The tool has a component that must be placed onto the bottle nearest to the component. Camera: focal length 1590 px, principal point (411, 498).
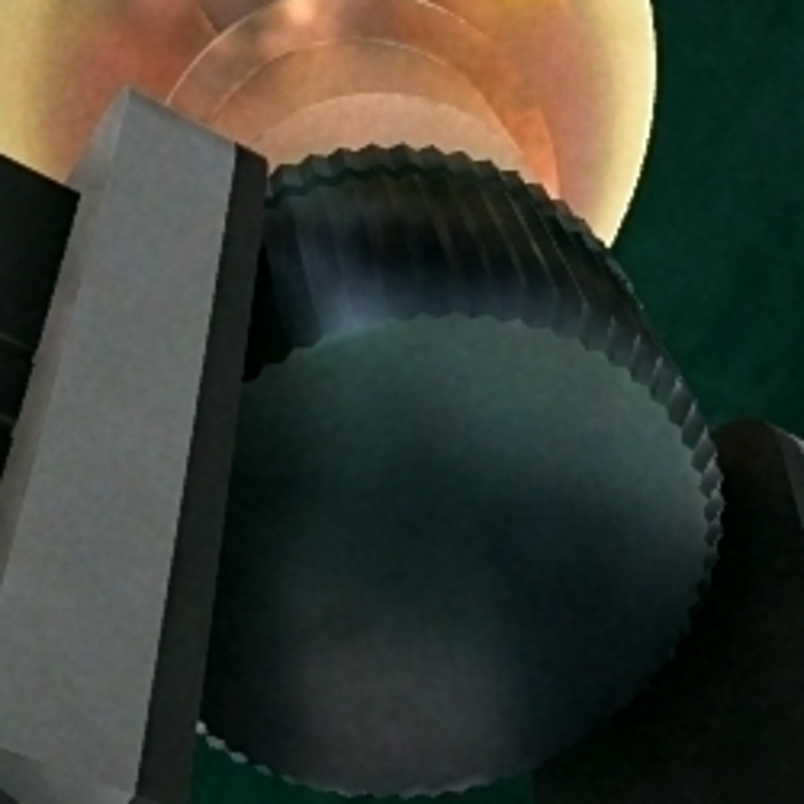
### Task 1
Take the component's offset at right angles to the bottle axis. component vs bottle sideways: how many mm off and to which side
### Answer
2 mm, left
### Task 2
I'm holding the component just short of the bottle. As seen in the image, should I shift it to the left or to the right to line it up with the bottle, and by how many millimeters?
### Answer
To the right, 2 mm
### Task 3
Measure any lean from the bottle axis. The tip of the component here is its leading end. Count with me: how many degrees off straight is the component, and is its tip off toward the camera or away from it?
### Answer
3.1 degrees, toward the camera.
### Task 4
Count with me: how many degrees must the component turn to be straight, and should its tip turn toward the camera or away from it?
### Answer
3.1 degrees, away from the camera.
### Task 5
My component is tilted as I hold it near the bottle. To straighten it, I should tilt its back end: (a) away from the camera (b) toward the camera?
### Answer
b
